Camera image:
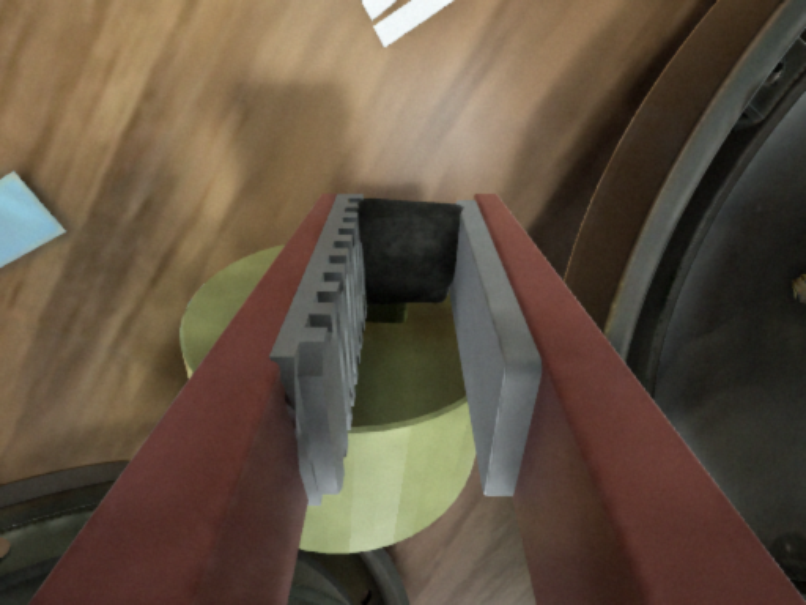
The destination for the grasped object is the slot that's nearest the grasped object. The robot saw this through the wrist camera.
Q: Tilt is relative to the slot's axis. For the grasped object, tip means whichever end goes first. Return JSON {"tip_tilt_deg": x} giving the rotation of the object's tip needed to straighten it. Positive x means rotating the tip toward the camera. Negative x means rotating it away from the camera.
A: {"tip_tilt_deg": 17.6}
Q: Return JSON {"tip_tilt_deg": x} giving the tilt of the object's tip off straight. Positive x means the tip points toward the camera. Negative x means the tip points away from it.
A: {"tip_tilt_deg": -17.6}
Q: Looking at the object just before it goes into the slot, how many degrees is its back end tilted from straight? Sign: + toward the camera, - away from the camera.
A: +17.6°
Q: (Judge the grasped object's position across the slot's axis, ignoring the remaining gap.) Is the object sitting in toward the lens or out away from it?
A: in
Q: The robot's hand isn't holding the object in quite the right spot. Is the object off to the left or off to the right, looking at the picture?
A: It's off to the right.
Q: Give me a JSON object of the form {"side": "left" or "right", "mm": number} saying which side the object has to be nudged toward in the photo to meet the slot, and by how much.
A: {"side": "left", "mm": 9.5}
